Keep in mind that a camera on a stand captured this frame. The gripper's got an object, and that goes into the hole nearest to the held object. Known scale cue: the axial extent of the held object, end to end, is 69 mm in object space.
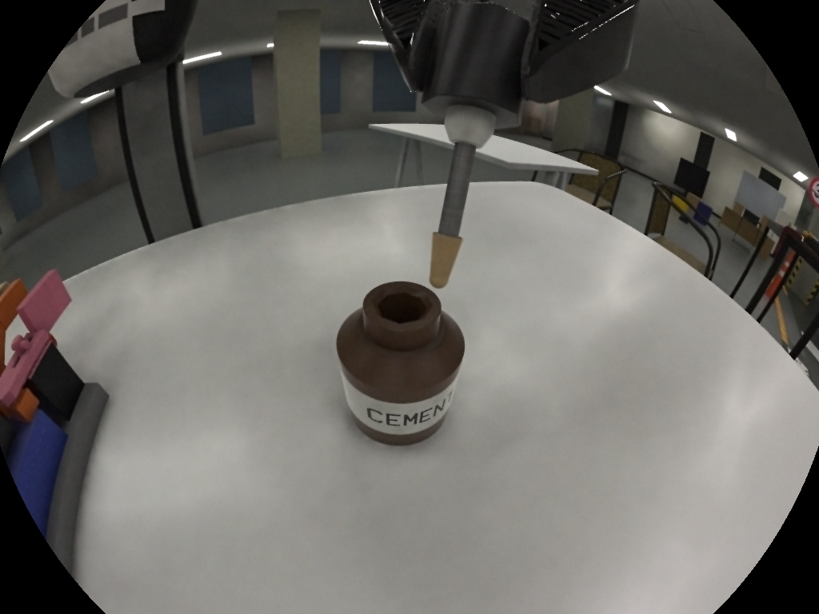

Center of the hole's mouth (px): (402, 303)
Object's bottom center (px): (436, 288)
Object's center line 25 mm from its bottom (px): (457, 187)
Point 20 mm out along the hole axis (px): (404, 238)
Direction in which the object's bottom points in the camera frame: [-0.17, 0.91, 0.37]
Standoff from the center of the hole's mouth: 9.3 mm
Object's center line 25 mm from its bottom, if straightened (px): (448, 189)
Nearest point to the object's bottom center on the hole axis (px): (403, 275)
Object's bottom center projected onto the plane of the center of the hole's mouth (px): (433, 316)
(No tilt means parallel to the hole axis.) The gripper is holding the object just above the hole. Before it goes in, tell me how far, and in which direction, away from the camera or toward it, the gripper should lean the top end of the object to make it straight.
18 degrees, toward the camera
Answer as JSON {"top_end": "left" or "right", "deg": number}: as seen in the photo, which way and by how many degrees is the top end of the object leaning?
{"top_end": "right", "deg": 6}
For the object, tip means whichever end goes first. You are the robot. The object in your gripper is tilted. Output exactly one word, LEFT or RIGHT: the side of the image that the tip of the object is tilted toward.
LEFT
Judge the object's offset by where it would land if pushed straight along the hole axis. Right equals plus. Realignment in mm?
-8.8 mm
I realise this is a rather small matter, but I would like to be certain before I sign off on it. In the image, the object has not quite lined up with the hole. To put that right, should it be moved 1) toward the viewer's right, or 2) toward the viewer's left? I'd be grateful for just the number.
2
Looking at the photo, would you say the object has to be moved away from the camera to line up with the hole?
Yes
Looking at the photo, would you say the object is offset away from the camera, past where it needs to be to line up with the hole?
No
